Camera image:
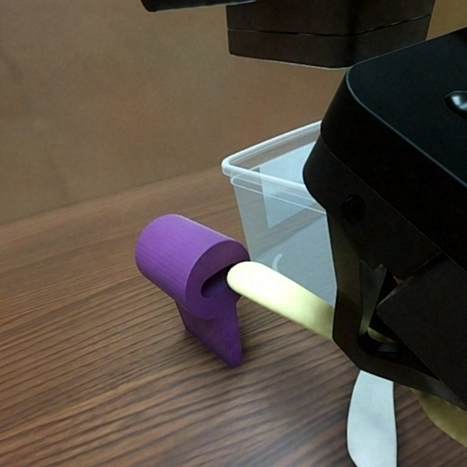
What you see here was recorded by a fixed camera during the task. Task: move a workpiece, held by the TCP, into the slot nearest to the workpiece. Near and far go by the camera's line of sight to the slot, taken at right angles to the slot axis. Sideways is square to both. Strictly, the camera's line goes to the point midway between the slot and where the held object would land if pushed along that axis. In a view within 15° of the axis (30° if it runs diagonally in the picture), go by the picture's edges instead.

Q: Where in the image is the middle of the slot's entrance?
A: [220, 280]
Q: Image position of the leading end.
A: [234, 269]
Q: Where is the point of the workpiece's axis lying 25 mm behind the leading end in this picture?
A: [267, 287]
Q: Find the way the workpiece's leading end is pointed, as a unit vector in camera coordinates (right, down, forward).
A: [-0.65, -0.28, 0.71]
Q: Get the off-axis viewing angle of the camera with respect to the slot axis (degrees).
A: 48
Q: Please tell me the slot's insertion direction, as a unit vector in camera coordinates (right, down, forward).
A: [-0.66, -0.29, 0.69]
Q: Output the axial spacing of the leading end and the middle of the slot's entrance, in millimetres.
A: 2.5
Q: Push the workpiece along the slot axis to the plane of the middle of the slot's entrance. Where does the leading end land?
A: [231, 267]
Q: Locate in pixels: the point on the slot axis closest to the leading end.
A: [223, 282]
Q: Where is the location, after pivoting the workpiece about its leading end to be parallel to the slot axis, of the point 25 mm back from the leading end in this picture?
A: [268, 288]
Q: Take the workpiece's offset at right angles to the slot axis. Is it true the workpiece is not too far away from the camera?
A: No
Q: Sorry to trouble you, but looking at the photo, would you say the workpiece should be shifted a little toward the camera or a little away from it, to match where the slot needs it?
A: toward
